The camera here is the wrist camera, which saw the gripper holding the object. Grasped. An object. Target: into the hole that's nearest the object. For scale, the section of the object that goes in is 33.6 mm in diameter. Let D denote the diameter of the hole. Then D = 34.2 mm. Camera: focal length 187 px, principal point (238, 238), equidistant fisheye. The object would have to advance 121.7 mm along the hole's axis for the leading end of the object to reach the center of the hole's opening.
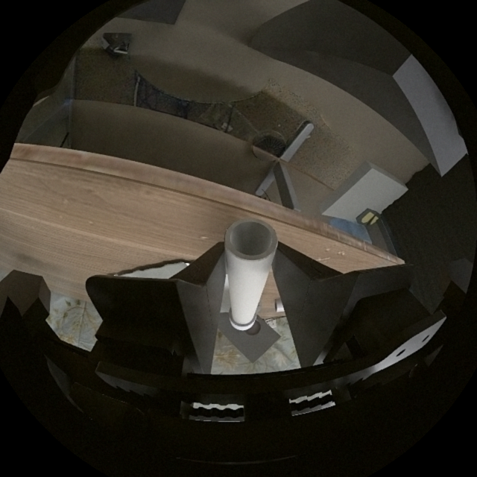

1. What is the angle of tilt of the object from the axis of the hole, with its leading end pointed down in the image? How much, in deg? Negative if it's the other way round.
5
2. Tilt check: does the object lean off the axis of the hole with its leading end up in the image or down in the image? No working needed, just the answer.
down
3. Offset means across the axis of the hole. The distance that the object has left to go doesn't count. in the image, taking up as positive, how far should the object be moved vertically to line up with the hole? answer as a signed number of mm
-4 mm
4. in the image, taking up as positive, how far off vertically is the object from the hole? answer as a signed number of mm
+4 mm
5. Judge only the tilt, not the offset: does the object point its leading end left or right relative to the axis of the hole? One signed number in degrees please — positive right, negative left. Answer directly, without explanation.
-6
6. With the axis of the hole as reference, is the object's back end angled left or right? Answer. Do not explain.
right
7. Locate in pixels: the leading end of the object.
(242, 318)
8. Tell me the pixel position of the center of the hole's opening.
(252, 326)
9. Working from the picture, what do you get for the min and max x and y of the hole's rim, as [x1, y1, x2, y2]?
[243, 318, 260, 335]
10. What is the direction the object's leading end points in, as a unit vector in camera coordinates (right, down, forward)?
[0.00, 0.59, 0.80]
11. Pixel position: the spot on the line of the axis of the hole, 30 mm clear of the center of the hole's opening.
(251, 325)
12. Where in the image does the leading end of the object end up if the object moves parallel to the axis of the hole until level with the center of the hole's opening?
(247, 325)
